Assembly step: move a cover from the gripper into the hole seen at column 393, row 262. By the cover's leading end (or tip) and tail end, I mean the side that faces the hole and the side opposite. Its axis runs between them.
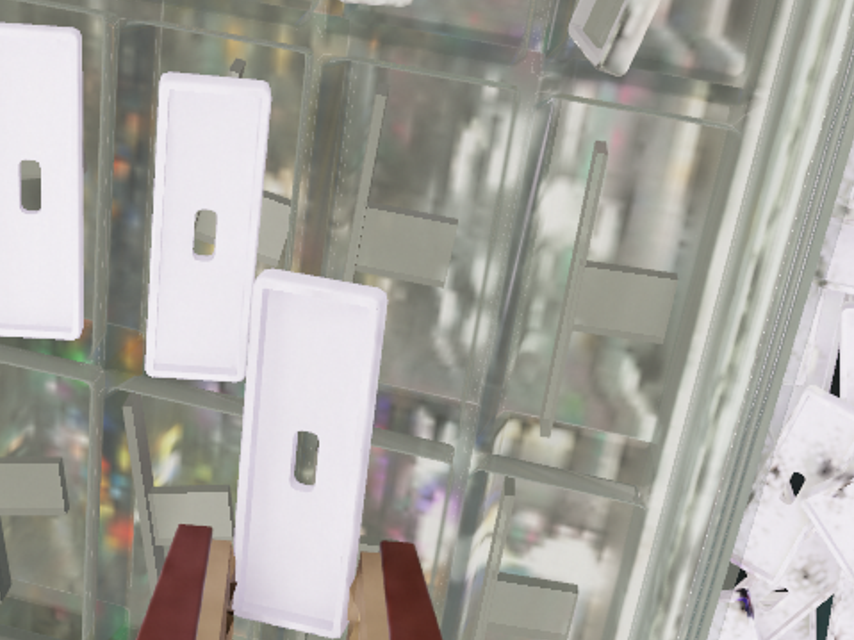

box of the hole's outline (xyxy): [284, 55, 519, 447]

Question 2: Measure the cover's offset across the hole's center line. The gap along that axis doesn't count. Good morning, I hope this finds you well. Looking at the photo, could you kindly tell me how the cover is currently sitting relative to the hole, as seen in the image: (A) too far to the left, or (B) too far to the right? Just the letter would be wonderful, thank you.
A

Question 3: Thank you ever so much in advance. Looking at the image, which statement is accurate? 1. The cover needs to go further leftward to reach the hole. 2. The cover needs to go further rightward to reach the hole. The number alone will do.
2

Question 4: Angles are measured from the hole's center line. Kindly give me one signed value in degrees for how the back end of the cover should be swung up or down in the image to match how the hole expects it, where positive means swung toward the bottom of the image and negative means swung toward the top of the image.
+1.6°

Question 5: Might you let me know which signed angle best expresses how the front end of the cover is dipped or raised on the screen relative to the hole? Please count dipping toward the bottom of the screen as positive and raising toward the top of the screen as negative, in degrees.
+1.6°

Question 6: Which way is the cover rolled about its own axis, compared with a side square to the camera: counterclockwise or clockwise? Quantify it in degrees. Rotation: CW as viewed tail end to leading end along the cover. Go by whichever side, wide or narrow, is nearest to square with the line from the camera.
26.9 degrees counterclockwise
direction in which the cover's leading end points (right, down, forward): [0.26, -0.44, 0.86]
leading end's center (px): [308, 455]

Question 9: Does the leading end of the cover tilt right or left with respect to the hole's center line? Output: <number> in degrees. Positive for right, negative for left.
+0.3
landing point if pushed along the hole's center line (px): [382, 342]

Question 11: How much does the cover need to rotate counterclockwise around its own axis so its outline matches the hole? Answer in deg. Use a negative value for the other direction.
-1.4

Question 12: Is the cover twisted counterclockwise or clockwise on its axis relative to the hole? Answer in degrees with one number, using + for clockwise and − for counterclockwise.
-1.4

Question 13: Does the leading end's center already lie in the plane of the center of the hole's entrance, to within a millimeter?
no

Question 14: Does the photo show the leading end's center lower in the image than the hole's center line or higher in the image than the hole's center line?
lower

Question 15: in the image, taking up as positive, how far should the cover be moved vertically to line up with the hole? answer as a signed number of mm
+10 mm
